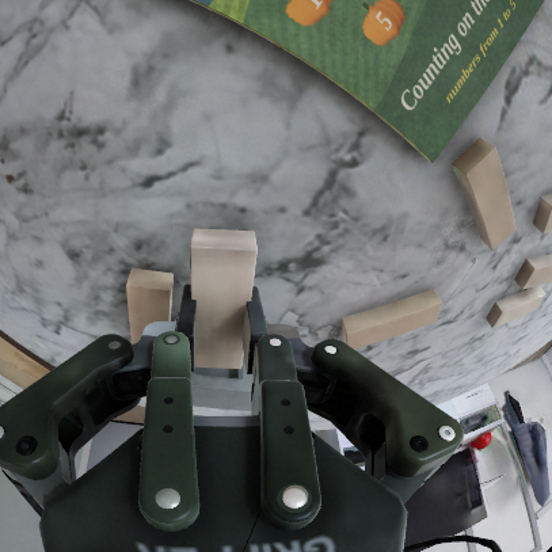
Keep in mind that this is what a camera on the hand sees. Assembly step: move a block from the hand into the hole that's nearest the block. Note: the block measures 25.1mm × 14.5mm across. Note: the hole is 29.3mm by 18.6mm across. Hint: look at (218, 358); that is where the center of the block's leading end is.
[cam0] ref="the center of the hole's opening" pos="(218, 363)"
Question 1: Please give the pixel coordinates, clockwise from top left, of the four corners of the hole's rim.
(195, 347), (242, 353), (243, 379), (193, 373)
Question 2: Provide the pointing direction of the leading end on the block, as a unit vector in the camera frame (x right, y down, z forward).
[-0.05, 0.86, 0.51]
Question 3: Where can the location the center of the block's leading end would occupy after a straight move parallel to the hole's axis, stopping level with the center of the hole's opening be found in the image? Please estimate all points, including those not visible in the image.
(213, 372)
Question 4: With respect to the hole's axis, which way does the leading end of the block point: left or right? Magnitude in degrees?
Right, 9 degrees
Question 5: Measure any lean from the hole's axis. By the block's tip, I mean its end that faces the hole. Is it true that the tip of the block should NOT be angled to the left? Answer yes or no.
no
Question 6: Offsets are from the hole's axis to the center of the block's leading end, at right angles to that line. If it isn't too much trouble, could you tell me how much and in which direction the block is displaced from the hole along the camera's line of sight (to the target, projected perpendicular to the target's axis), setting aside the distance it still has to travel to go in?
6.7 mm toward the camera
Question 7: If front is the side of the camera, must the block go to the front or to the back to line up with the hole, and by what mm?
To the back, 6.7 mm.
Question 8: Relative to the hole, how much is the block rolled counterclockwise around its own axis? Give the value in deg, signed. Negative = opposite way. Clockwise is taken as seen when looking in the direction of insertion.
1
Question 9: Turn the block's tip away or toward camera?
away
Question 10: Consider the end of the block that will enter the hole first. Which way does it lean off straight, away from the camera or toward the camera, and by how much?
Toward the camera, 3°
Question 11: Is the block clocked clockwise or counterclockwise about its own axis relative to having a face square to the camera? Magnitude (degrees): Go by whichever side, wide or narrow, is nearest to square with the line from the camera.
Counterclockwise, 1 degree
